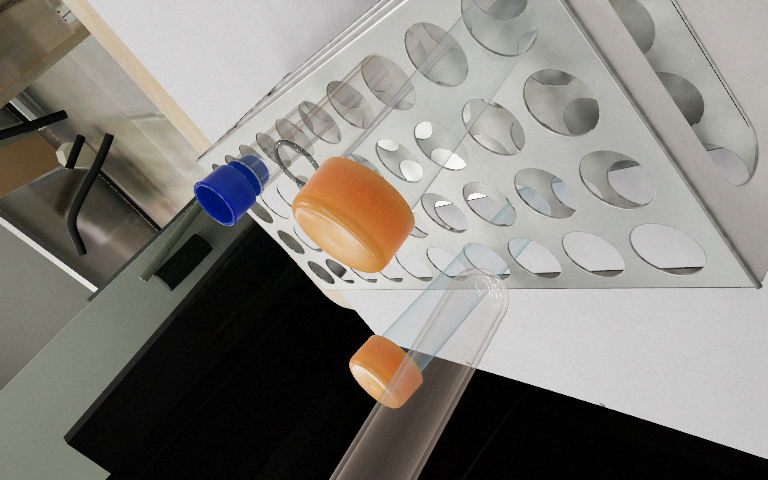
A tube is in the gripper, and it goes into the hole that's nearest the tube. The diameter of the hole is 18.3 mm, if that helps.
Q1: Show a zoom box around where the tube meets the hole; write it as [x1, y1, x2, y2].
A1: [280, 30, 730, 480]
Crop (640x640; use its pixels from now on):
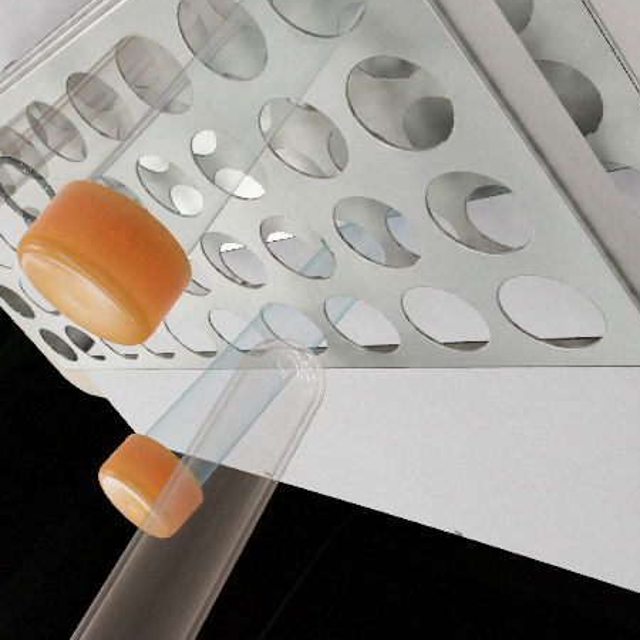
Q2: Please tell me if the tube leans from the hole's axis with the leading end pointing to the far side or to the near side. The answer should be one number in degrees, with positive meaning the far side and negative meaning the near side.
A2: 7.7
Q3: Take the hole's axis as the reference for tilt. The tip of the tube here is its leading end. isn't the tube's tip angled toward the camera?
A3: no
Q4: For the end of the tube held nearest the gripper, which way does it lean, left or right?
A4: right
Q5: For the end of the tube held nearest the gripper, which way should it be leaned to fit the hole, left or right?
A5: left
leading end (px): x=298, y=350
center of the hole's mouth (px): x=376, y=233
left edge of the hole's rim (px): x=335, y=207
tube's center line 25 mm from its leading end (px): x=234, y=463
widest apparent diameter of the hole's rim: 98 px
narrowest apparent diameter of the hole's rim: 57 px
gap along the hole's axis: 30 mm
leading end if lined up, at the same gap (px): x=297, y=351
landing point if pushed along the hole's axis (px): x=378, y=232
